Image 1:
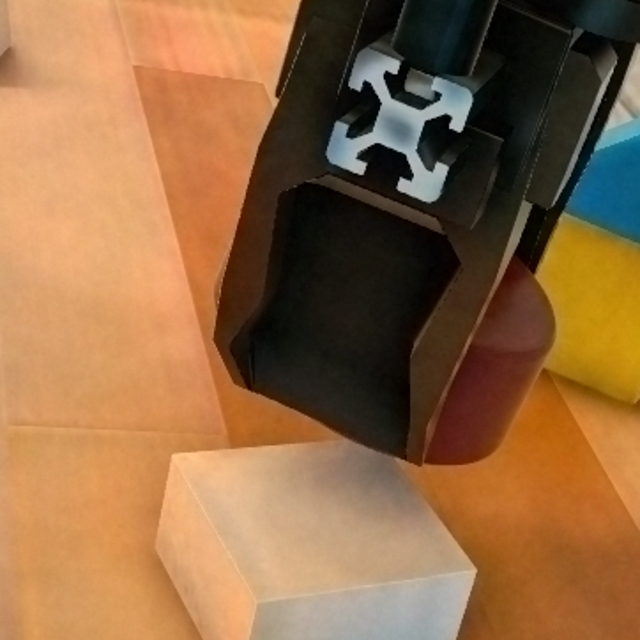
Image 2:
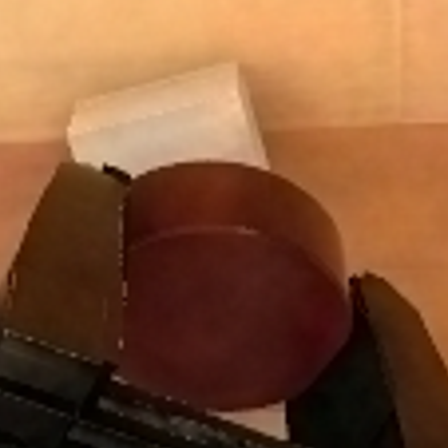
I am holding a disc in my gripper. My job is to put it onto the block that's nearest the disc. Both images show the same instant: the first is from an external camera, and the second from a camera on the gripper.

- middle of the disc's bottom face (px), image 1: [361, 359]
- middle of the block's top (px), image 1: [323, 510]
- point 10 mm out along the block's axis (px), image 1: [340, 444]
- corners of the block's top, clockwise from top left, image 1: [169, 452], [379, 434], [480, 570], [255, 603]
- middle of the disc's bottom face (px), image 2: [215, 254]
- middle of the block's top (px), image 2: [176, 192]
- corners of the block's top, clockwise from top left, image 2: [64, 135], [240, 90], [284, 246], [117, 286]
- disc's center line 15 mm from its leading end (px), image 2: [209, 325]
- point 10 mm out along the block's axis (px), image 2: [174, 219]
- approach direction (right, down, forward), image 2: [0.03, -0.44, 0.90]
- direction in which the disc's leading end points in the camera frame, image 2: [0.07, -0.67, 0.74]
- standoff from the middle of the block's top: 18.4 mm
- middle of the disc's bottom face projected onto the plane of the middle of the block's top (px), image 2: [216, 202]
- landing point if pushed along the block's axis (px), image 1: [331, 480]
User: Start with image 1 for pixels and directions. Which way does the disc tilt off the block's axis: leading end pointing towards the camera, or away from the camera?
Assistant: towards
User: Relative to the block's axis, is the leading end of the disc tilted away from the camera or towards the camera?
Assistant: towards
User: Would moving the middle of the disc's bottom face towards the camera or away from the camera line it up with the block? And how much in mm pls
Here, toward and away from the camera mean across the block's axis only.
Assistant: towards, 6.9 mm
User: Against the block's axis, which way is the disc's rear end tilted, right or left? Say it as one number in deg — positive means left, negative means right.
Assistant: -16
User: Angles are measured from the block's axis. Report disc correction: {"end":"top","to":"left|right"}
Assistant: {"end":"top","to":"left"}
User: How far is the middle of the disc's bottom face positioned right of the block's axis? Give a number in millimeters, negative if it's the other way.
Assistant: 0.0
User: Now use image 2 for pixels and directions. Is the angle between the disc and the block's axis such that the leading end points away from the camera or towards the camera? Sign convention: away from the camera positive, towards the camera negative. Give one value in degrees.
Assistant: -16
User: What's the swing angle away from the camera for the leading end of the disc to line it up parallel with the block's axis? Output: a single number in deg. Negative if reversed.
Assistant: +16
